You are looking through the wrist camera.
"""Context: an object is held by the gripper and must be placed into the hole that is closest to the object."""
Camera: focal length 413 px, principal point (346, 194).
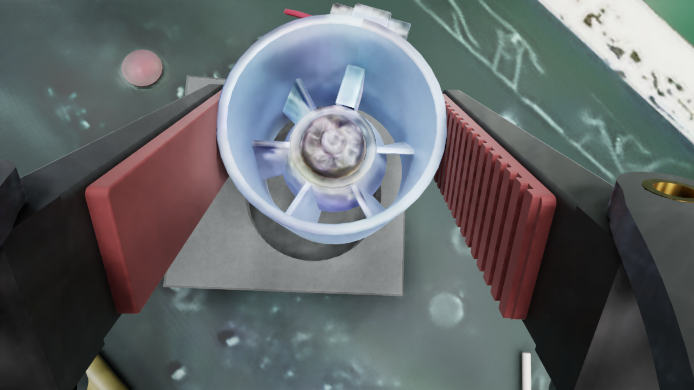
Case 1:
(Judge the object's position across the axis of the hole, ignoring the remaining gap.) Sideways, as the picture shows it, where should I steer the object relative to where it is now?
Further left
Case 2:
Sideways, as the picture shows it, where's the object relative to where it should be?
Too far right
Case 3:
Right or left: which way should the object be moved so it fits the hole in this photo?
left
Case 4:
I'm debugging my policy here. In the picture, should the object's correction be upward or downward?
Downward
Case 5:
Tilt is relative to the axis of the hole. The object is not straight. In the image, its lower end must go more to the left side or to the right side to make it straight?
left
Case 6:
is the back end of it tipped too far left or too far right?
left
